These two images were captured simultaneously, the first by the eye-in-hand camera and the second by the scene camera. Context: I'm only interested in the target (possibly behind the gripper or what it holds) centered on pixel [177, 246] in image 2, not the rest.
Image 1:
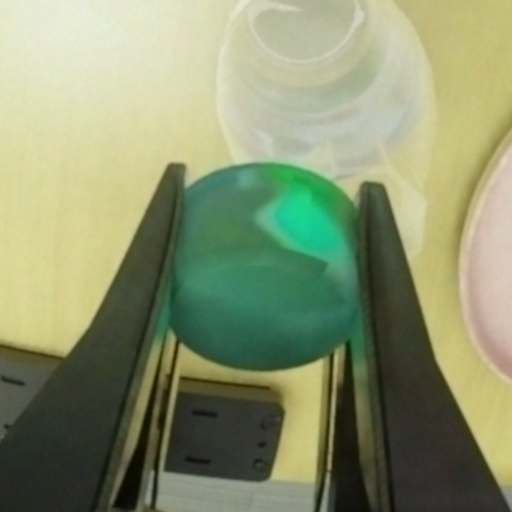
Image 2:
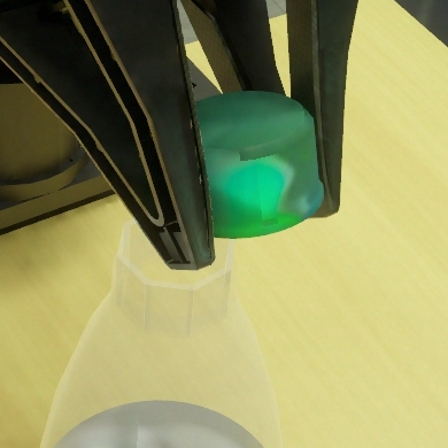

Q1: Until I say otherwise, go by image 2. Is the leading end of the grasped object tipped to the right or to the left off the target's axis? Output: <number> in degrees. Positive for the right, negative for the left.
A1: 11
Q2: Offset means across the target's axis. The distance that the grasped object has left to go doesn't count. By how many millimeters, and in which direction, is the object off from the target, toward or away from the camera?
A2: 10 mm away from the camera
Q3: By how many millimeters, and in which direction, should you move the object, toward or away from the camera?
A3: 10 mm toward the camera
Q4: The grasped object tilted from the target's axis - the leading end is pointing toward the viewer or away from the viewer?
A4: Toward
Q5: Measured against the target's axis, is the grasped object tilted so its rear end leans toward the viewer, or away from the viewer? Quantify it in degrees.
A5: 15 degrees away
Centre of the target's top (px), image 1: [358, 227]
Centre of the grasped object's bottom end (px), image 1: [264, 234]
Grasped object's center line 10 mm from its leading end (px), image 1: [262, 280]
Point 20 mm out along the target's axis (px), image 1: [373, 288]
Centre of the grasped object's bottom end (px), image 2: [247, 199]
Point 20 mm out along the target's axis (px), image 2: [182, 174]
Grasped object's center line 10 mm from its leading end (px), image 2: [242, 156]
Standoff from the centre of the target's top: 6 mm
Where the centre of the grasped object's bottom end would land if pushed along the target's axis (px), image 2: [245, 219]
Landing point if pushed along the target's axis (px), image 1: [264, 218]
